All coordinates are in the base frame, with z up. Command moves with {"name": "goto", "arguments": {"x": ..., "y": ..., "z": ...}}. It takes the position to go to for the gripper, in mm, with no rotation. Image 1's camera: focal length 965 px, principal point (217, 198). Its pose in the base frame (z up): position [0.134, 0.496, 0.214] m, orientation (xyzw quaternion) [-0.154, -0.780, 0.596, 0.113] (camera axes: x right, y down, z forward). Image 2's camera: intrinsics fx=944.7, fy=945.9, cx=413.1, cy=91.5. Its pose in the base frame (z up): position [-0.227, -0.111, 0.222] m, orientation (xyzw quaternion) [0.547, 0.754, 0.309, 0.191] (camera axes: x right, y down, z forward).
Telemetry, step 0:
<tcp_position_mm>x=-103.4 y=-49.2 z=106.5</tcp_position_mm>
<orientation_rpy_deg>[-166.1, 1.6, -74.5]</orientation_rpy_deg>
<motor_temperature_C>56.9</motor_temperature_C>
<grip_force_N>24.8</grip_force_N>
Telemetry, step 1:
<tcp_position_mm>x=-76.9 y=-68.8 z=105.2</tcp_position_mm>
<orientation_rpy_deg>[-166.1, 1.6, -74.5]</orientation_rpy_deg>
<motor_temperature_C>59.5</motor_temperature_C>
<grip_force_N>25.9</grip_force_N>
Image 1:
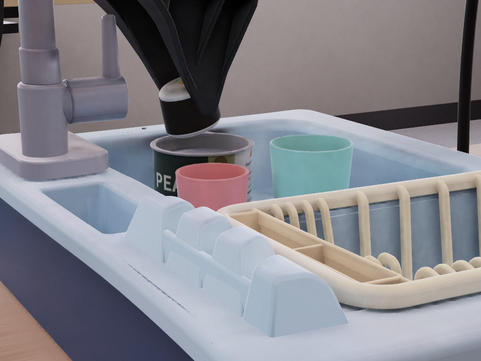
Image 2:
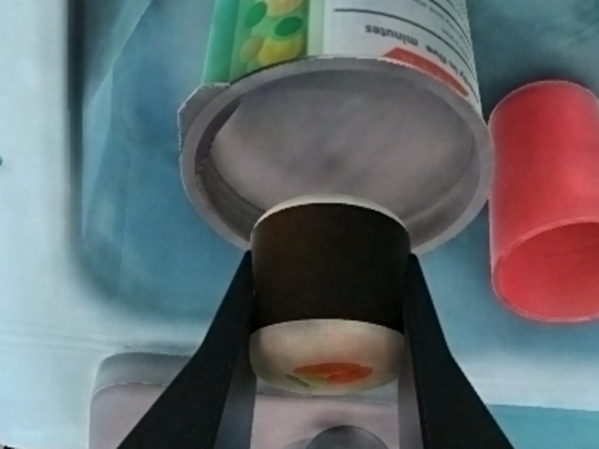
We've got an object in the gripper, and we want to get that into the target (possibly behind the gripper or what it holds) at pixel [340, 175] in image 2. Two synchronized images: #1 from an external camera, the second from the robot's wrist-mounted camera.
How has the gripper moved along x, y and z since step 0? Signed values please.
x=26.5 y=-19.6 z=-1.3
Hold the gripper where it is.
{"name": "goto", "arguments": {"x": -76.9, "y": -68.8, "z": 105.2}}
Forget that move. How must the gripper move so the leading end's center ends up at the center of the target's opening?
{"name": "goto", "arguments": {"x": -81.7, "y": -68.3, "z": 96.2}}
